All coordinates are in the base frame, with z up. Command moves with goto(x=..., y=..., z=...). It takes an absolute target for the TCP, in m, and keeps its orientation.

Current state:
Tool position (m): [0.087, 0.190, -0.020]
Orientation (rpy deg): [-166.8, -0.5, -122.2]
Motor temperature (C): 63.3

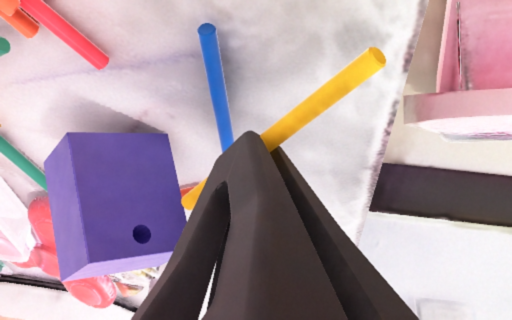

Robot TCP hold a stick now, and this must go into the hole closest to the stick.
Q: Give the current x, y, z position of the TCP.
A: [0.087, 0.190, -0.020]
